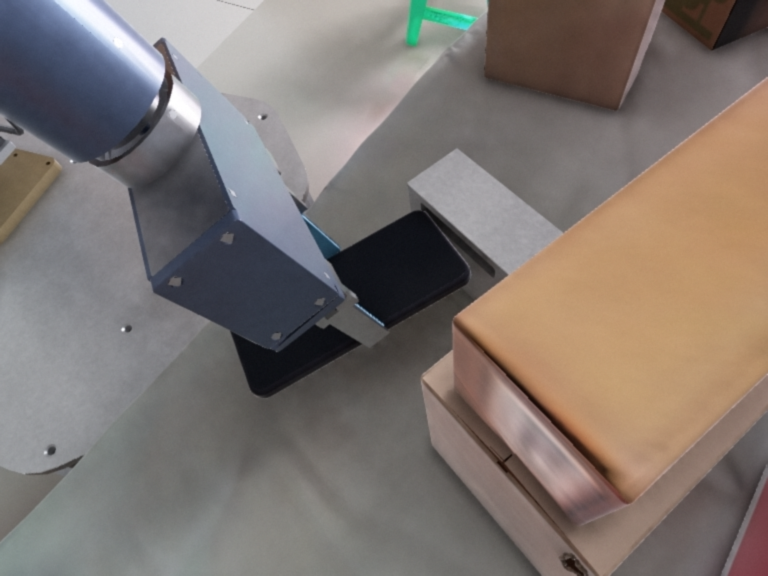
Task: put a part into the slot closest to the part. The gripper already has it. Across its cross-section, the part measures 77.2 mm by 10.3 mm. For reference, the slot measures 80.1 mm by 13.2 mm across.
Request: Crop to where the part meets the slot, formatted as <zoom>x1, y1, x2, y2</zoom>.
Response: <zoom>210, 110, 560, 460</zoom>
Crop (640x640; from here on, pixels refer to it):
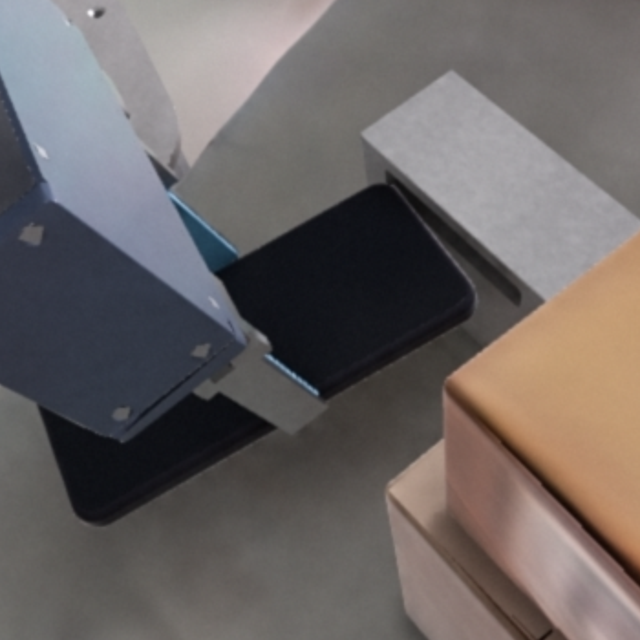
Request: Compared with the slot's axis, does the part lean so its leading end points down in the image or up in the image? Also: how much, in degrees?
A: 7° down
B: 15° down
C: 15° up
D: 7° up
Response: A
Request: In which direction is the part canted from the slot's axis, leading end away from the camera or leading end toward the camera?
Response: toward
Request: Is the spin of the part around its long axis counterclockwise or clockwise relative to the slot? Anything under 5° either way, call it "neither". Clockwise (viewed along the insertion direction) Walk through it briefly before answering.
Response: Across its leading end, its midline runs from [394, 187] to [480, 295]
Matched to the slot, that would run from [392, 180] to [481, 303]
So it's rolled about 9° counterclockwise
Final answer: counterclockwise
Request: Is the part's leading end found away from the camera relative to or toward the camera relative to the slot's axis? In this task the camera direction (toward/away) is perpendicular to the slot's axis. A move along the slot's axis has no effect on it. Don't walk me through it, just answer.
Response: toward
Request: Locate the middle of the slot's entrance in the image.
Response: [450, 236]
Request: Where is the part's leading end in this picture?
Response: [434, 238]
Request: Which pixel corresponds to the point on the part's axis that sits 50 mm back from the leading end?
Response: [323, 301]
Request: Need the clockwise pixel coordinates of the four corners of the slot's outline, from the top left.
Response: [384, 167], [522, 292], [519, 309], [386, 186]
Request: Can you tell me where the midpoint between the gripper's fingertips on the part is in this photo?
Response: [260, 333]
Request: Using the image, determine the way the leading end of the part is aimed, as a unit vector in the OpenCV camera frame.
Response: [0.87, -0.49, 0.06]
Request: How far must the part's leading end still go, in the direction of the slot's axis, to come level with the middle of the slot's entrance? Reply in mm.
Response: 7.4 mm
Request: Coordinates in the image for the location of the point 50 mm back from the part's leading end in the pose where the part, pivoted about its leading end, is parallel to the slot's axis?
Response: [335, 312]
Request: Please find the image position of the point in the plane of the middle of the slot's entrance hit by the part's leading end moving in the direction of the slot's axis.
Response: [449, 228]
